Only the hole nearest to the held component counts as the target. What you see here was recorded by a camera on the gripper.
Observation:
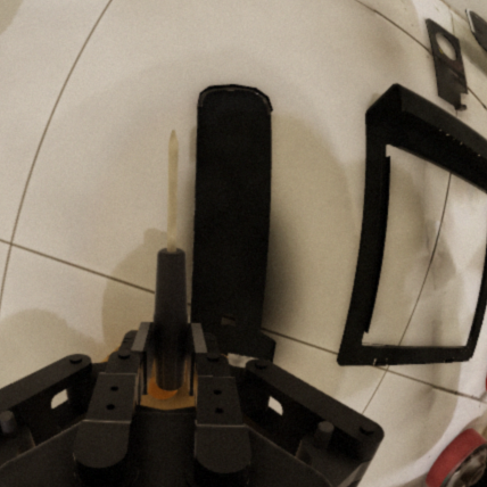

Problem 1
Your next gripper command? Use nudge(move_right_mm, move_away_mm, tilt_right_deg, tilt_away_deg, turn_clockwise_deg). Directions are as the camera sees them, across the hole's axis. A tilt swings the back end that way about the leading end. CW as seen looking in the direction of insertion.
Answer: nudge(-4.6, -0.4, 1, -7, 0)

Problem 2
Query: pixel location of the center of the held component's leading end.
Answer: [169, 383]

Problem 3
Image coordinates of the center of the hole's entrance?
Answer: [162, 386]

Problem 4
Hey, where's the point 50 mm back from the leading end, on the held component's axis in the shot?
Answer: [170, 311]

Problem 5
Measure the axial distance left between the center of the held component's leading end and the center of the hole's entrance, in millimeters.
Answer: 2.8 mm

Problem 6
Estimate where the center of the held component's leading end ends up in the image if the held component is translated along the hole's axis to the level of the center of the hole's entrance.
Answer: [169, 386]
